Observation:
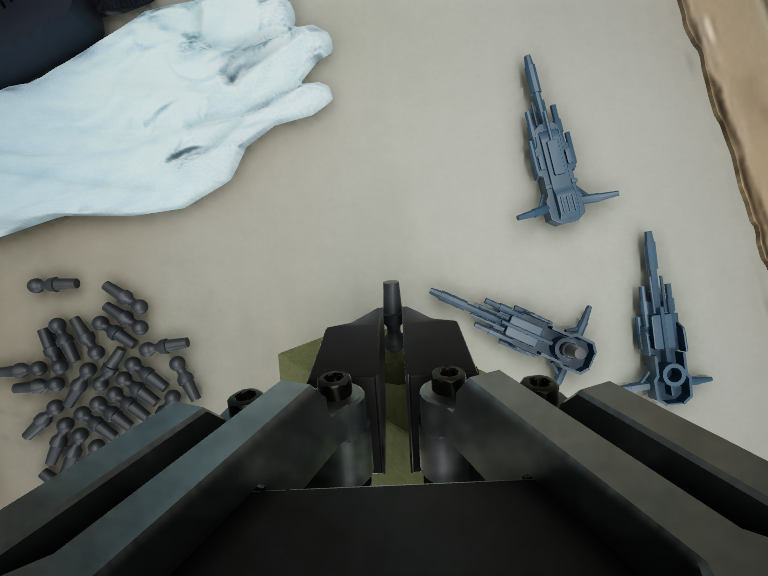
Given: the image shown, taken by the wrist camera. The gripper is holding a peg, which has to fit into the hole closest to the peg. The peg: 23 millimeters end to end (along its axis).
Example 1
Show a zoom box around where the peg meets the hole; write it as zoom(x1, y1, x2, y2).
zoom(300, 260, 480, 440)
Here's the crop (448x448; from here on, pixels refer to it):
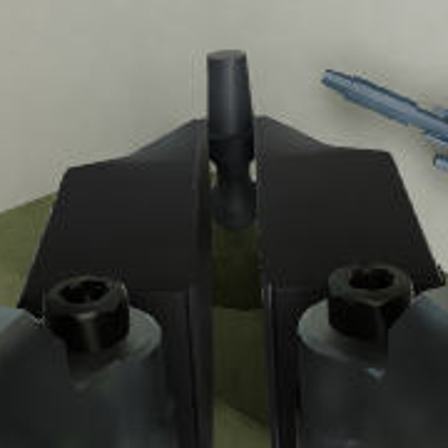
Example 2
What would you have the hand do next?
Swing the peg's back end 4° right and 4° closer to the camera, pivoting on its leading end. Shift the peg 10 mm closer to the camera. Then slide it straight in.
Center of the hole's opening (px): (243, 280)
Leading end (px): (237, 229)
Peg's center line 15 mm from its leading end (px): (230, 117)
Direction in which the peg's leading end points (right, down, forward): [0.06, 0.96, 0.27]
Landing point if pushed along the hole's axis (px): (236, 240)
